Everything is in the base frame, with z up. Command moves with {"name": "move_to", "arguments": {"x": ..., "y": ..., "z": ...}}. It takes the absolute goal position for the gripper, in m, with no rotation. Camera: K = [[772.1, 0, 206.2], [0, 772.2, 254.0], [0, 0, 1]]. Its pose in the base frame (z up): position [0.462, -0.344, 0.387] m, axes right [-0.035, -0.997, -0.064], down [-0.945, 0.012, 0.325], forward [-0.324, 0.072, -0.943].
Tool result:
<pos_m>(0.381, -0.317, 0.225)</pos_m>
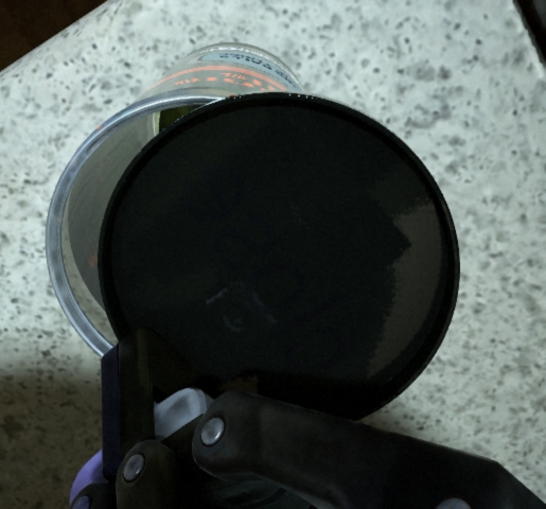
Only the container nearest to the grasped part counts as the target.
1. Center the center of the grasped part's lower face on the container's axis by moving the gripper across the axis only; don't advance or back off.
{"name": "move_to", "arguments": {"x": 0.380, "y": -0.300, "z": 0.225}}

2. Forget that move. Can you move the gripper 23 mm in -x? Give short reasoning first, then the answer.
Now at (0.381, -0.317, 0.225)
Move by (-0.023, 0.000, 0.000)
x: 0.381 - 0.023 = 0.358
y: -0.317 + 0.000 = -0.317
z: 0.225 + 0.000 = 0.225
Final answer: {"name": "move_to", "arguments": {"x": 0.358, "y": -0.317, "z": 0.225}}
